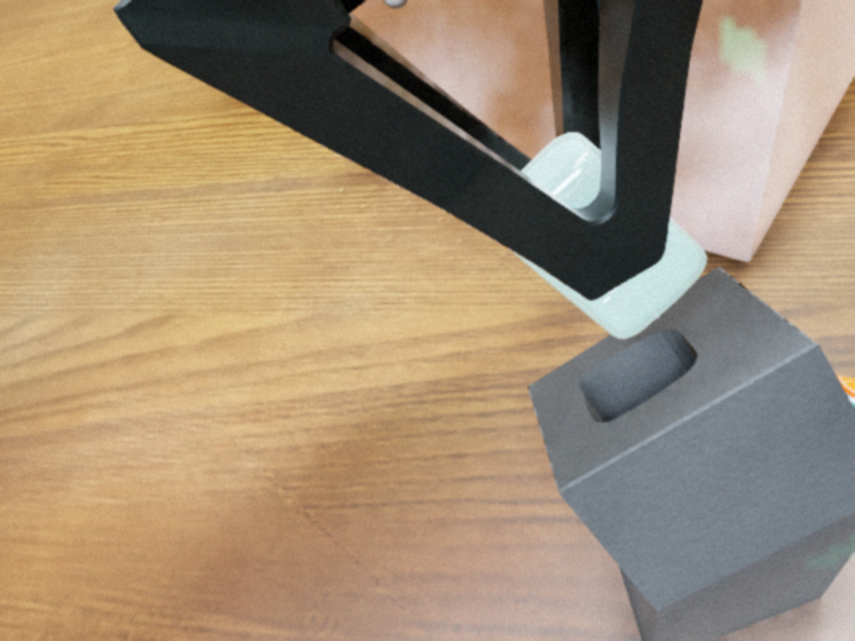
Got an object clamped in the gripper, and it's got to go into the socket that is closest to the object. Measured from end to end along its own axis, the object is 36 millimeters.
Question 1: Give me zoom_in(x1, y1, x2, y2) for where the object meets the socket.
zoom_in(425, 40, 855, 470)
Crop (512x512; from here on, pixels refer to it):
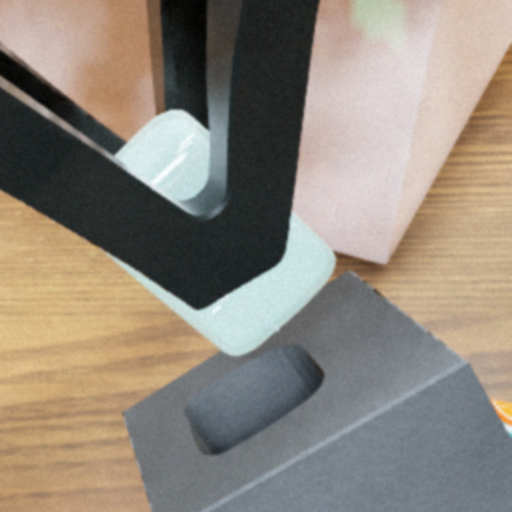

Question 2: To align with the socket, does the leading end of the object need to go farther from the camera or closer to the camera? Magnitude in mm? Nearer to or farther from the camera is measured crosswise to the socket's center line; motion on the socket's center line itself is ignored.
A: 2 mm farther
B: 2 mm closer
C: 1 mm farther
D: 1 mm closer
B

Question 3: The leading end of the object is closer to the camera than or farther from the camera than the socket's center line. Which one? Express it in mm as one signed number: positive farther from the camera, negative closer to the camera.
2

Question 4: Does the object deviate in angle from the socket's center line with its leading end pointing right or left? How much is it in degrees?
right, 11°

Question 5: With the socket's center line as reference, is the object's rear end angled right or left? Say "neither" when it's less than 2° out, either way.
left

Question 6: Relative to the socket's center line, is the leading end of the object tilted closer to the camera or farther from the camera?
farther

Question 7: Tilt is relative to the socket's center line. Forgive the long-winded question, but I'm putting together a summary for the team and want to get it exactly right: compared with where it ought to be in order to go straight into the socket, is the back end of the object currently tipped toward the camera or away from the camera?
Toward
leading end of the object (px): [275, 298]
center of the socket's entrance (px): [250, 396]
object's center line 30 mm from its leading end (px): [155, 188]
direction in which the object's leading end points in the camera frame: [0.74, 0.51, 0.44]

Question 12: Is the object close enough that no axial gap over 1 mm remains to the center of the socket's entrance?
no
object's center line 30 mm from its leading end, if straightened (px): [178, 148]
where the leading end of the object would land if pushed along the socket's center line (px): [310, 351]
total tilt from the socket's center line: 16°
